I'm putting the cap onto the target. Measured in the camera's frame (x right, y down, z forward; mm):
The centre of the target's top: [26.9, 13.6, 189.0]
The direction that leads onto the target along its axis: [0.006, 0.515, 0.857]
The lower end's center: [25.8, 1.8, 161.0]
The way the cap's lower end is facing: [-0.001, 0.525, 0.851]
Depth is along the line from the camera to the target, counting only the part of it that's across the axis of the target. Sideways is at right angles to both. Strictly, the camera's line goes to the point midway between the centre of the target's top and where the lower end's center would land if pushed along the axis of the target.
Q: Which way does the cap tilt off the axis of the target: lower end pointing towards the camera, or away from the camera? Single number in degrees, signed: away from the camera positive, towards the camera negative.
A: -1
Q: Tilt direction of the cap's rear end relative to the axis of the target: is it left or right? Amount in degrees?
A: 0 deg
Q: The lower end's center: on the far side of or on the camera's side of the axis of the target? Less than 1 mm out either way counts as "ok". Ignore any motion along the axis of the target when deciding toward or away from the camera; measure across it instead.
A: Camera's side
